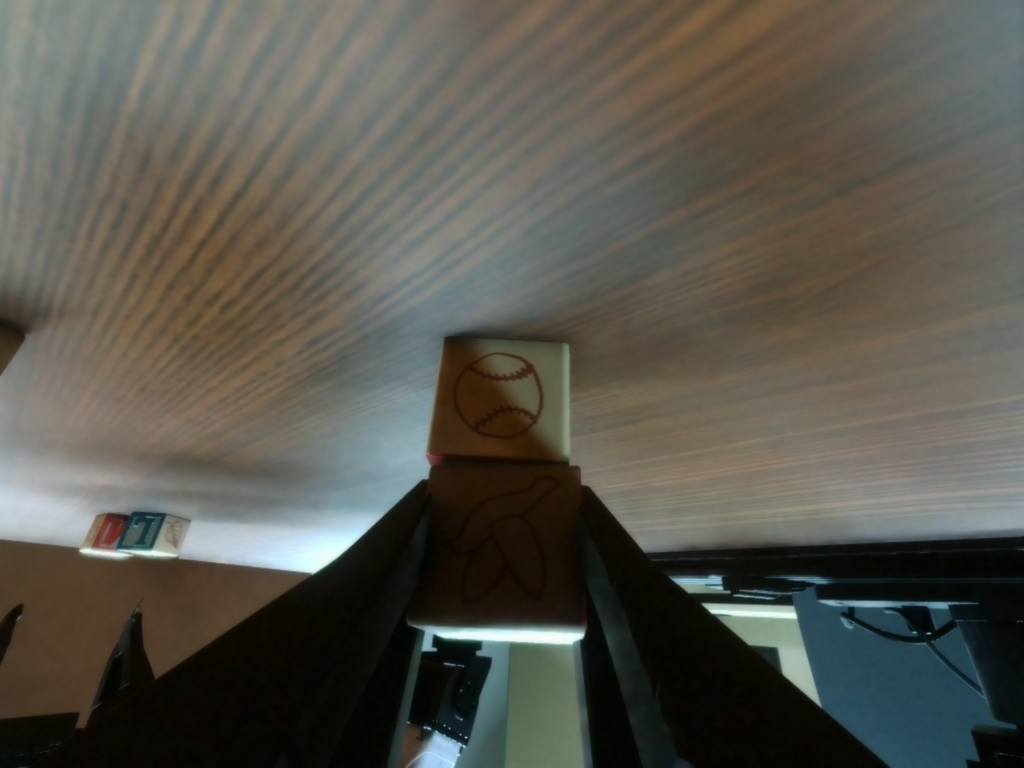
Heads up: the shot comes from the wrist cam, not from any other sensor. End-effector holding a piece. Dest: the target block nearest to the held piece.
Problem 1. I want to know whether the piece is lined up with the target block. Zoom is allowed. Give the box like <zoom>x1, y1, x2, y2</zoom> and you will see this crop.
<zoom>360, 390, 700, 730</zoom>
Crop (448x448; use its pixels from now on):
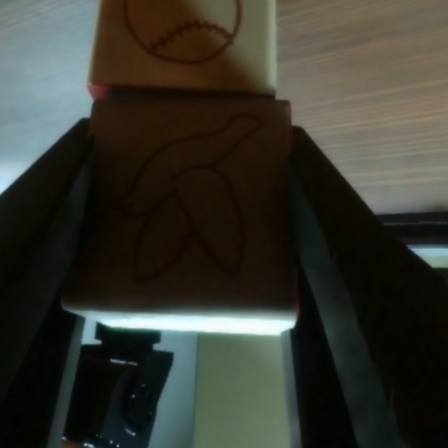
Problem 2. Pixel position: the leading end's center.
[199, 129]
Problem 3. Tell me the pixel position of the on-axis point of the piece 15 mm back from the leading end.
[194, 220]
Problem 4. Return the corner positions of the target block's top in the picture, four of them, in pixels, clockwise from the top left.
[82, 84], [278, 95], [259, 141], [107, 132]
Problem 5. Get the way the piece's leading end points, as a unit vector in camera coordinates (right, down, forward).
[0.05, -0.83, 0.55]
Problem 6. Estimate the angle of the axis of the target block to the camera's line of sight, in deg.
75
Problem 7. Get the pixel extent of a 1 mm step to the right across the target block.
5.7
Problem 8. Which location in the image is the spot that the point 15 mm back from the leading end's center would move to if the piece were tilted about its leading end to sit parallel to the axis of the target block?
[194, 221]
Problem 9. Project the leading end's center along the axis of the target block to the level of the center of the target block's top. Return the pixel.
[200, 117]
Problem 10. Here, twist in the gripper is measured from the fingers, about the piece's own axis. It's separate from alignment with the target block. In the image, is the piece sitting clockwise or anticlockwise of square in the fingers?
anticlockwise
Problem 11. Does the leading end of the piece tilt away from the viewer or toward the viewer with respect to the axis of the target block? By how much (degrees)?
6° away
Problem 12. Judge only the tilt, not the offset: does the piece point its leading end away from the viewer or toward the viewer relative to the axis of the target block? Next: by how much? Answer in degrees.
6° away
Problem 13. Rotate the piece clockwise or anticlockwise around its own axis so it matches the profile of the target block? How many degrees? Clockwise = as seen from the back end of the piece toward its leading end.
6° clockwise
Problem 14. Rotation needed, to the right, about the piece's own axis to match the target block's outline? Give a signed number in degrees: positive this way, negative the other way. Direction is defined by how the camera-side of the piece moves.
6
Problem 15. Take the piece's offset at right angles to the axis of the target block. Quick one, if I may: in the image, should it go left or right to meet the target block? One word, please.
left
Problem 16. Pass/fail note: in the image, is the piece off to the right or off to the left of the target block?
Off to the right
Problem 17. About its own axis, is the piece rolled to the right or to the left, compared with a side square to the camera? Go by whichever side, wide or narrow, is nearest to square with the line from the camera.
left
